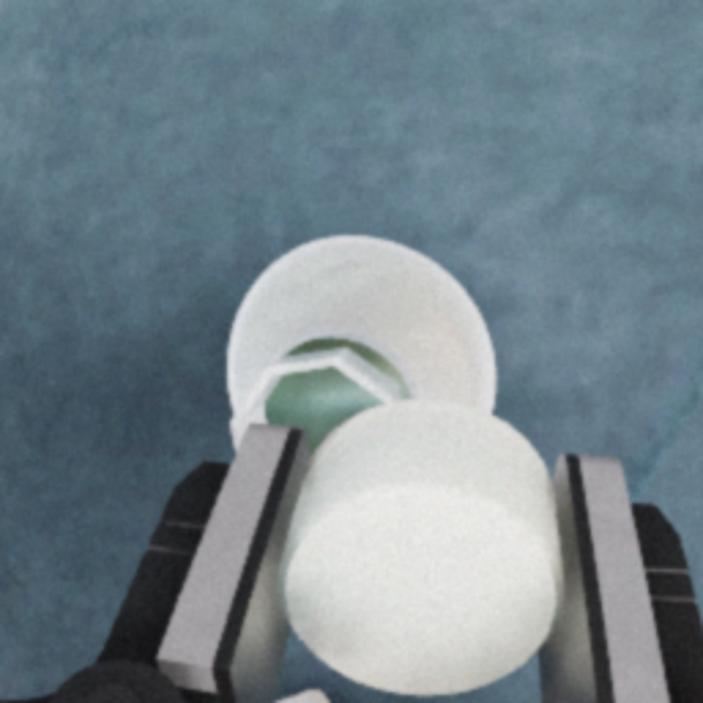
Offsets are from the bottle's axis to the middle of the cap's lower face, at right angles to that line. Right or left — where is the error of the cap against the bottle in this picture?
Right
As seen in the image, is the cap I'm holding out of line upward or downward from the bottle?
downward
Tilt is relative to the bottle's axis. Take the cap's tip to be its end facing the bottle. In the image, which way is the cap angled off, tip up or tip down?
Tip up
